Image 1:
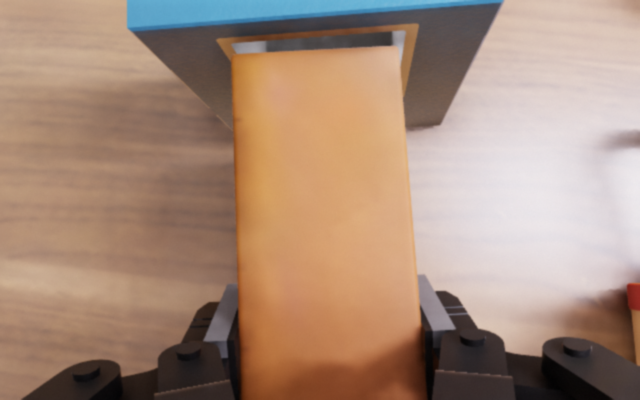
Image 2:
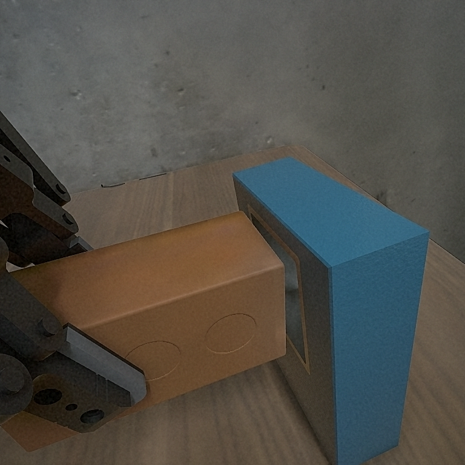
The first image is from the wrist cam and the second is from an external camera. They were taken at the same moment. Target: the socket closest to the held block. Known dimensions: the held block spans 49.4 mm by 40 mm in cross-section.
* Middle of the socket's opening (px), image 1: [325, 72]
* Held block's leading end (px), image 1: [315, 85]
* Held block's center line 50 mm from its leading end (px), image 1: [325, 265]
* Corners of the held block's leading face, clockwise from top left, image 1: [230, 51], [399, 43], [378, 110], [254, 117]
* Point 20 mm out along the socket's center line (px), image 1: [328, 141]
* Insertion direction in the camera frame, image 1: [-0.04, -0.99, 0.12]
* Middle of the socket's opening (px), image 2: [277, 285]
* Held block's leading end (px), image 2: [264, 281]
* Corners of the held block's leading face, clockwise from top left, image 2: [242, 209], [285, 263], [286, 355], [250, 292]
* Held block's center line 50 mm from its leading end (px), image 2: [145, 319]
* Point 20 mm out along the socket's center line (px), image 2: [232, 302]
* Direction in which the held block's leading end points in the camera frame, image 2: [0.94, -0.26, 0.21]
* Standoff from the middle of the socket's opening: 4.4 mm
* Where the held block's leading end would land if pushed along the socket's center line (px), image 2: [274, 277]
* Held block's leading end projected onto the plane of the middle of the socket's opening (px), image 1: [315, 70]
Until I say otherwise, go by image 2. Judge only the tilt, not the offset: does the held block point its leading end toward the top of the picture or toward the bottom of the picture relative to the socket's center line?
Down
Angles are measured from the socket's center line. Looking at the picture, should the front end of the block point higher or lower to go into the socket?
higher
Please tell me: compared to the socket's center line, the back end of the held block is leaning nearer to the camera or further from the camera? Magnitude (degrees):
Nearer, 2.6 degrees
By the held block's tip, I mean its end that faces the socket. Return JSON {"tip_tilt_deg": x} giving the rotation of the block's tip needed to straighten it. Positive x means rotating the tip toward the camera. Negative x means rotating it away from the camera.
{"tip_tilt_deg": 2.6}
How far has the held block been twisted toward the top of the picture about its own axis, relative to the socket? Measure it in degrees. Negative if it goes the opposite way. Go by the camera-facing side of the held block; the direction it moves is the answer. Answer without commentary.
-5.0
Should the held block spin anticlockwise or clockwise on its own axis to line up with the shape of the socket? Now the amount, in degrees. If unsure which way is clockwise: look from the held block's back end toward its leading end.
Anticlockwise, 5.0 degrees
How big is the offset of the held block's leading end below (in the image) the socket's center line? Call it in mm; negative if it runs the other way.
-3.6
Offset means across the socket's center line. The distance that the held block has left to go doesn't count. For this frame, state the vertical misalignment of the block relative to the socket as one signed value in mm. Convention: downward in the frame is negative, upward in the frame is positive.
+3.6 mm
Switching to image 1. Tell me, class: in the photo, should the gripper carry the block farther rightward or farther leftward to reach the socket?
It should carry it farther rightward.
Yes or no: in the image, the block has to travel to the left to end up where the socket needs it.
No
